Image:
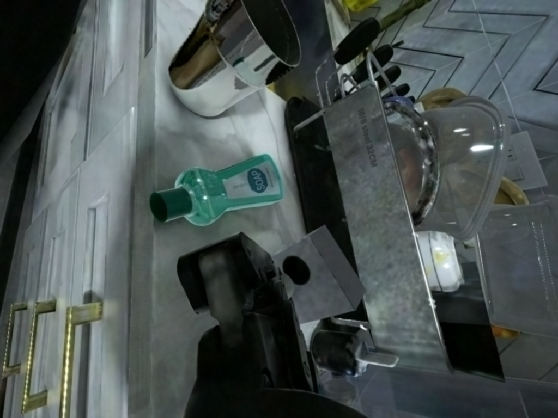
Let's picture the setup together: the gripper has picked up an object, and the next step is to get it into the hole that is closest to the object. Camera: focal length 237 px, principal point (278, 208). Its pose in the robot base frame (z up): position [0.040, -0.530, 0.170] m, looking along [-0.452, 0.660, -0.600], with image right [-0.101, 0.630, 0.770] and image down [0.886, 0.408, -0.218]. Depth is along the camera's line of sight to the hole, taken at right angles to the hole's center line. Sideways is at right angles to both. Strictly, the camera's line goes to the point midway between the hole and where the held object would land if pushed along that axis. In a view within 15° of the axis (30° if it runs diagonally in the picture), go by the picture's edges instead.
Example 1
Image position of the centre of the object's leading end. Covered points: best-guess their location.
(281, 284)
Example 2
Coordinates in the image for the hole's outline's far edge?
(287, 277)
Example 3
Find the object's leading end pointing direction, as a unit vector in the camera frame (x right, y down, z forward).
[0.46, -0.29, 0.84]
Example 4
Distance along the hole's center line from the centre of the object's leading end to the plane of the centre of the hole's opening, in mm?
11.6 mm
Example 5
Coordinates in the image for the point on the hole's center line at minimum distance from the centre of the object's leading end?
(288, 277)
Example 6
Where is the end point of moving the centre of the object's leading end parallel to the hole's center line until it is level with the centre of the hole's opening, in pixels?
(289, 277)
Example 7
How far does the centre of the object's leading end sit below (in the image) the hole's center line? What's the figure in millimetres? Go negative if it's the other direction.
+0.4
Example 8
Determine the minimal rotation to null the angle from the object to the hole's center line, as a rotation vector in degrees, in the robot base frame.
[4, 3, -4]
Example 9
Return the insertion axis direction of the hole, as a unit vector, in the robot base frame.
[-0.63, 0.77, 0.00]
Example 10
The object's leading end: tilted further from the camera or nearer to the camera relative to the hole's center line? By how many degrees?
2 degrees further
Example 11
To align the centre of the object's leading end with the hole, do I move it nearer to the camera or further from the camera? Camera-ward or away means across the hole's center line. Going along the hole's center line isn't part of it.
Nearer
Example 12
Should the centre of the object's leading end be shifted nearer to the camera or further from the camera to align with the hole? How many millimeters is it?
10.5 mm nearer
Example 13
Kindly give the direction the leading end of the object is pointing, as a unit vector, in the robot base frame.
[-0.68, 0.72, -0.09]
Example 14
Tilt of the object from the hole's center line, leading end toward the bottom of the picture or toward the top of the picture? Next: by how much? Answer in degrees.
6 degrees up
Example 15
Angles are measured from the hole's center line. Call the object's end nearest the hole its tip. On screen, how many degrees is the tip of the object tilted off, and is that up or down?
6°, up
